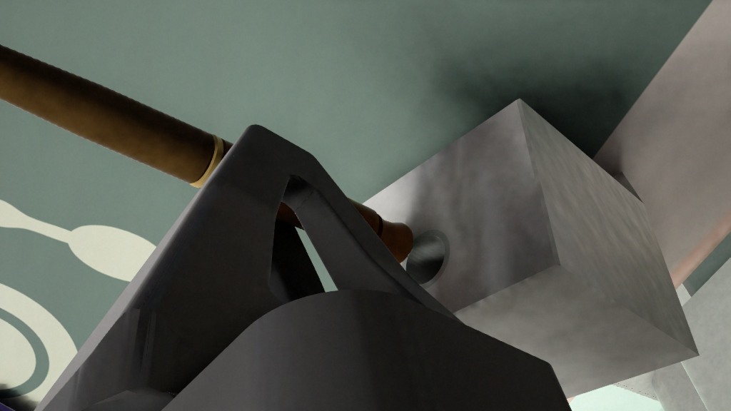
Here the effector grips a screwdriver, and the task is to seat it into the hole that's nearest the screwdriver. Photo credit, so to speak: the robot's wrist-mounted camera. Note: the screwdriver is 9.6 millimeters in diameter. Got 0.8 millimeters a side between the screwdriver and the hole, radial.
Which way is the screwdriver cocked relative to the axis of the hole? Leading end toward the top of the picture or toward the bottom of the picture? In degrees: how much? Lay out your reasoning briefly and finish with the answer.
Leading end at (398, 245)
50 mm back along its center line: (193, 155)
If it were straight, that would be at (196, 136)
The difference has a component of 18.5 px toward the bottom of the picture
At about 5.84 px/mm, that's 18.5 / 5.84 = 3.2 mm
Its rear end leans asin(3.2 / 50) = 4° that way, so its leading end points toward the top of the picture
Answer: 4° up
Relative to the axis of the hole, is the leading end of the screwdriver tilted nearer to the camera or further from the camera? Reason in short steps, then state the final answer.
Leading end at (398, 245)
50 mm back along its center line: (193, 155)
If it were straight, that would be at (196, 136)
The difference has a component of 5.7 px nearer to the camera
At about 1.81 px/mm, that's 5.7 / 1.81 = 3.1 mm
Its rear end leans asin(3.1 / 50) = 4° that way, so its leading end points further from the camera
Answer: further
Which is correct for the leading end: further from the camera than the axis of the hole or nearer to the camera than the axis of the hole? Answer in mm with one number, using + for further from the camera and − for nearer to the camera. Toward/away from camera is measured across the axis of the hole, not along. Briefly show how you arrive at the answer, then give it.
Leading end at (398, 245), hole at (424, 259)
Gap along the axis ≈ 4.1 mm
Pushed straight in, it lands at (411, 252)
Its miss has a component of 15.2 px further from the camera
Scale that way ≈ 2.95 px/mm
Offset = 15.2 / 2.95 = 5.2 mm
Answer: 5.2
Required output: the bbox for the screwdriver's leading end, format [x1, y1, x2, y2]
[382, 224, 414, 266]
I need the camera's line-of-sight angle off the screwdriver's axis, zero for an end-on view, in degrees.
49
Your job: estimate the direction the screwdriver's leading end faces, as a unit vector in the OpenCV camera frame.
[0.72, 0.34, 0.60]
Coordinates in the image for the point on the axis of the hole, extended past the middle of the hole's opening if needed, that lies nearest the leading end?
(411, 252)
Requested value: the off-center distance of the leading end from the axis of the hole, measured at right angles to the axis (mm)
5.2
